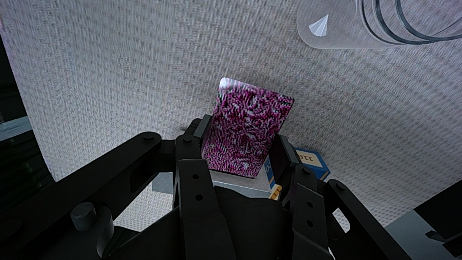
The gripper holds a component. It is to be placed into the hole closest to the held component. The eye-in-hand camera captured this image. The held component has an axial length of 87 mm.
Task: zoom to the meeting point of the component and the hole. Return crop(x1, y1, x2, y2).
crop(140, 80, 290, 230)
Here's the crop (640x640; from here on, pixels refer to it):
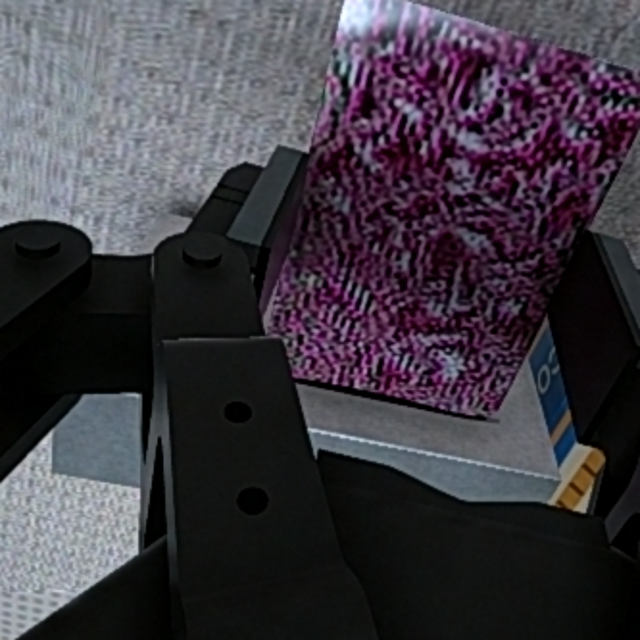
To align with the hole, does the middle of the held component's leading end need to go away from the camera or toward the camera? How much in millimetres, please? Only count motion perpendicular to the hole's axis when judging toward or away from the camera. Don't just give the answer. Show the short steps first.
Leading end at [379, 394], hole at [376, 395]
Gap along the axis ≈ 7.9 mm
Pushed straight in, it lands at [370, 417]
Its miss has a component of 23.2 px toward the camera
Scale that way ≈ 2.97 px/mm
Offset = 23.2 / 2.97 = 7.8 mm
Answer: away, 7.8 mm
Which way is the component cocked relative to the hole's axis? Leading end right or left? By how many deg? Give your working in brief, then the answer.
Leading end at [379, 394]
50 mm back along its center line: [444, 214]
If it were straight, that would be at [447, 216]
The difference has a component of 3.4 px left
At about 5.09 px/mm, that's 3.4 / 5.09 = 0.7 mm
Its rear end leans asin(0.7 / 50) = 1° that way, so its leading end points right
Answer: right, 1 degree
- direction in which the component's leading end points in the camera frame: [-0.26, 0.84, 0.47]
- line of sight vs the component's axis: 47 degrees
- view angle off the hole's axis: 47 degrees
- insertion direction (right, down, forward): [-0.28, 0.84, 0.47]
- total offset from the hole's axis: 7.8 mm
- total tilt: 1 degree
